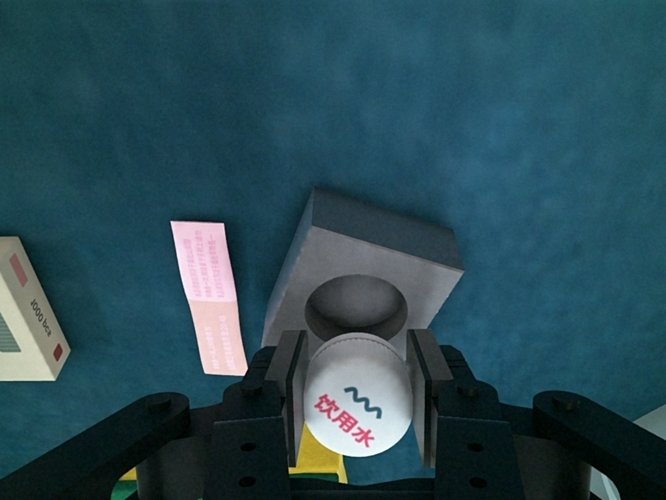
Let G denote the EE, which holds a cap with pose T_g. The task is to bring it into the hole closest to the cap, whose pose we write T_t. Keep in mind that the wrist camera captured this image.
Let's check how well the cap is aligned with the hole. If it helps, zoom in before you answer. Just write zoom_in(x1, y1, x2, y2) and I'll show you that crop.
zoom_in(240, 230, 500, 490)
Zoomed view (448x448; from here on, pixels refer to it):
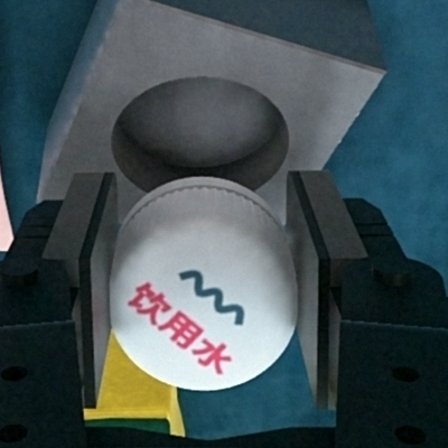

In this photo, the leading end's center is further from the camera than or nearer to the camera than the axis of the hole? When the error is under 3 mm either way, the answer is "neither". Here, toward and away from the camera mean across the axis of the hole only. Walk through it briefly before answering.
Leading end at x=202, y=260, hole at x=199, y=144
Gap along the axis ≈ 18.0 mm
Pushed straight in, it lands at x=199, y=183
Its miss has a component of 39.3 px further from the camera
Scale that way ≈ 3.82 px/mm
Offset = 39.3 / 3.82 = 10.3 mm
So: further

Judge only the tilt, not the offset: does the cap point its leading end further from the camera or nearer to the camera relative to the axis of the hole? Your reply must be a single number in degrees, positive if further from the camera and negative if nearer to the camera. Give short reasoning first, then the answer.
If it were straight, the cap would be seen about 51° from end-on
It's seen about 26° from end-on
Its back end leans 51 - 26 = 25° nearer to the camera, so its leading end points further from the camera
So: 25

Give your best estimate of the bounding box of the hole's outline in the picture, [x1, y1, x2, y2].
[111, 76, 288, 204]

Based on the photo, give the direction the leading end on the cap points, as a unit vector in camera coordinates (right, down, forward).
[0.04, -0.21, 0.98]

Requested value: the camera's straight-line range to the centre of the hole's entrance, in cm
17.1 cm

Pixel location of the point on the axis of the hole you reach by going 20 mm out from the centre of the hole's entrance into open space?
x=203, y=230

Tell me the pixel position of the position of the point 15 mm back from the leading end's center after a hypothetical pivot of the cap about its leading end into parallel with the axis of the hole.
x=204, y=335

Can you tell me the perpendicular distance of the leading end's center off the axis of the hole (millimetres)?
10.3 mm
